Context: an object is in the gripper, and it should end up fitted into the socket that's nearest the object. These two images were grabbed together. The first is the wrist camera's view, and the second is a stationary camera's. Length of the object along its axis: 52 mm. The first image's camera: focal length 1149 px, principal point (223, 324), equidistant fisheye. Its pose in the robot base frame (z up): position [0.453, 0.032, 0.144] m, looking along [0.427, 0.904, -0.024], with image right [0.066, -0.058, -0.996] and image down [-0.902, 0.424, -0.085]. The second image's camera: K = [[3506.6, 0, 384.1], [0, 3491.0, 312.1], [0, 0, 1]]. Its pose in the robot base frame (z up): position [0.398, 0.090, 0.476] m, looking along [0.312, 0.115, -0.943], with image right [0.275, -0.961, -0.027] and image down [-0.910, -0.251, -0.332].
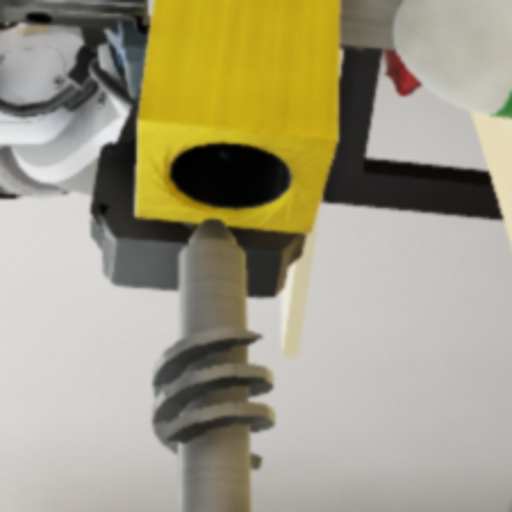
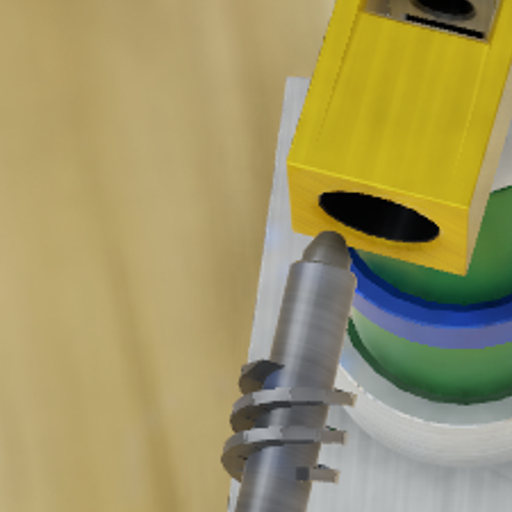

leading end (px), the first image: (212, 223)
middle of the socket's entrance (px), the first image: (229, 180)
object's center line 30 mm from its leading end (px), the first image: (214, 488)
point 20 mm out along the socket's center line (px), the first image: (218, 354)
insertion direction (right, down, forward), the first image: [0.05, -0.90, 0.43]
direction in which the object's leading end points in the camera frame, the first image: [-0.01, -0.87, 0.49]
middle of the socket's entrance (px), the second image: (377, 220)
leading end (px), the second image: (332, 233)
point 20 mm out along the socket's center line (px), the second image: (323, 400)
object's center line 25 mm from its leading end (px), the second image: (280, 468)
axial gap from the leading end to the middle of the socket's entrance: 3 mm
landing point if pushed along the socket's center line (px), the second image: (341, 206)
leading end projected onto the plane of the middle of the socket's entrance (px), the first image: (213, 198)
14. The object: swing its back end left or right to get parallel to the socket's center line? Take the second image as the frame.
left
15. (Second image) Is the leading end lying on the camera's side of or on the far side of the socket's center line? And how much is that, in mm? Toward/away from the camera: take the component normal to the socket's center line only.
camera's side, 1 mm
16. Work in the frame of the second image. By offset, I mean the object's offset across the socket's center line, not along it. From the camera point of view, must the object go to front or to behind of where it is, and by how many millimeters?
To behind, 1 mm
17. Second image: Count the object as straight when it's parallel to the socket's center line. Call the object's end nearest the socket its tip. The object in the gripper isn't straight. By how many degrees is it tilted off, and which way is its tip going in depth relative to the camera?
3°, tip toward the camera
